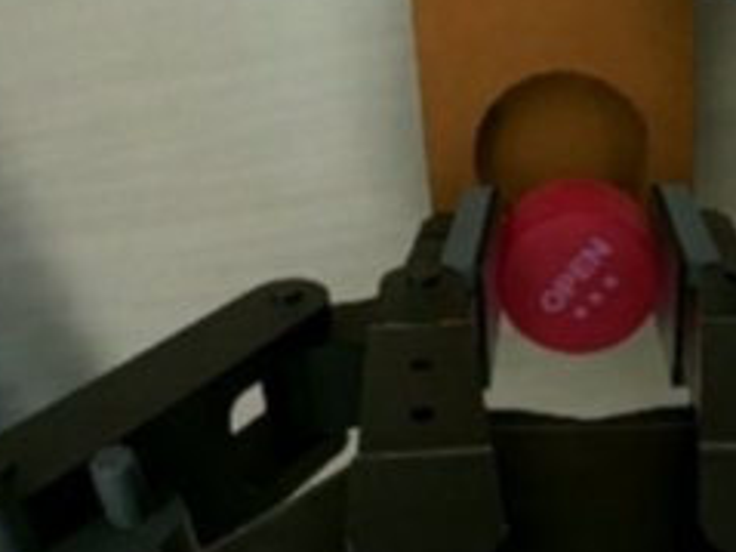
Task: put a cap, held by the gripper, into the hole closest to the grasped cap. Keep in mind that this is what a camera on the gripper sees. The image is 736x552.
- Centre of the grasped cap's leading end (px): (576, 251)
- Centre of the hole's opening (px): (562, 157)
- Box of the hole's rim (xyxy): [473, 71, 650, 236]
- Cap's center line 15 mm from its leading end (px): (578, 288)
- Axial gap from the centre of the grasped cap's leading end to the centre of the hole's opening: 14.5 mm
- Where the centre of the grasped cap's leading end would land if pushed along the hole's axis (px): (574, 217)
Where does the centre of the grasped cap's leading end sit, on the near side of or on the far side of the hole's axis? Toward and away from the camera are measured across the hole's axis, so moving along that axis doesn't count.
Far side
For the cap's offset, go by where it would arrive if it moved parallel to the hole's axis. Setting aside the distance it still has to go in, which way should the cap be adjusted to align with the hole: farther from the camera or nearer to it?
Nearer
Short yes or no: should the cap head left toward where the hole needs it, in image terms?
Yes
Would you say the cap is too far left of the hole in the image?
No
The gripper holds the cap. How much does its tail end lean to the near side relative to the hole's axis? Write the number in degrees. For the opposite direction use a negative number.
3
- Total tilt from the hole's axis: 3°
